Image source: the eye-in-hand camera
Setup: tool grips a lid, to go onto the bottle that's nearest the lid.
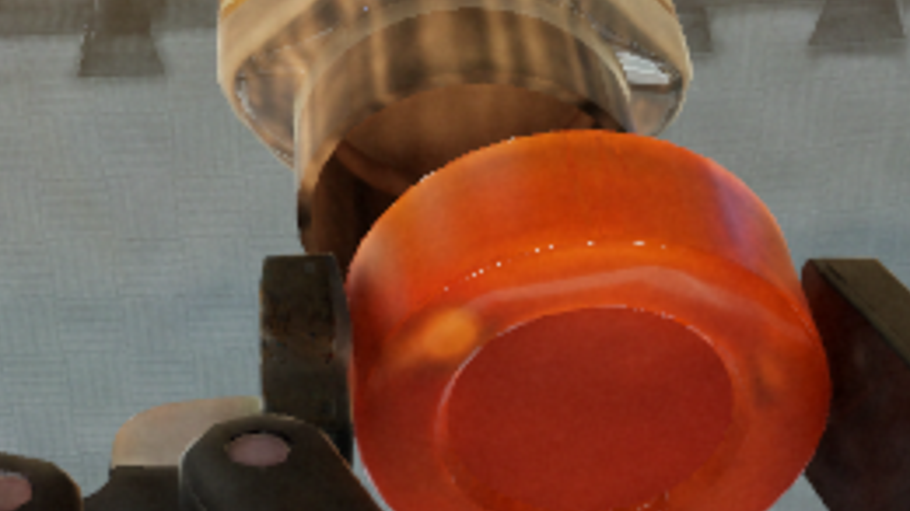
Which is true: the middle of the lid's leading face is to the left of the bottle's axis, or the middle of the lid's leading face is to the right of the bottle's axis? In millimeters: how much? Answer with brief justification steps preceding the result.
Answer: Leading end at (564, 309), bottle at (471, 215)
Gap along the axis ≈ 12.9 mm
Pushed straight on, it lands at (547, 223)
Its miss has a component of 73.3 px right
Scale that way ≈ 9.62 px/mm
Offset = 73.3 / 9.62 = 7.6 mm
So: right, 7.6 mm
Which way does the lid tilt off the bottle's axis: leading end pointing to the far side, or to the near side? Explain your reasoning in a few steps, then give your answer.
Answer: If it were straight, the lid would be seen about 45° from end-on
It's seen about 43° from end-on
Its tail end leans 45 - 43 = 2° to the near side, so its leading end points to the far side
So: far side
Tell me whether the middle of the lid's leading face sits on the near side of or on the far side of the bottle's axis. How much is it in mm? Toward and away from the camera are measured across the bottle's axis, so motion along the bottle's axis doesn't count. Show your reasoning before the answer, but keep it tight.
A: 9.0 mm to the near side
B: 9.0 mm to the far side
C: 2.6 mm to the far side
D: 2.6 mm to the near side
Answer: Leading end at (564, 309), bottle at (471, 215)
Gap along the axis ≈ 12.9 mm
Pushed straight on, it lands at (547, 223)
Its miss has a component of 18.9 px to the far side
Scale that way ≈ 7.17 px/mm
Offset = 18.9 / 7.17 = 2.6 mm
So: C
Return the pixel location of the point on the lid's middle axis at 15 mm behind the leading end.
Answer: (591, 421)
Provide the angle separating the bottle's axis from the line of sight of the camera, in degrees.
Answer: 41°
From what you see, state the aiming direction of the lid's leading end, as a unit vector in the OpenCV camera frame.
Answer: [0.01, -0.54, 0.84]
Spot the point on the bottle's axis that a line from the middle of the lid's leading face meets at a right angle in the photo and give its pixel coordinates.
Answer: (483, 301)
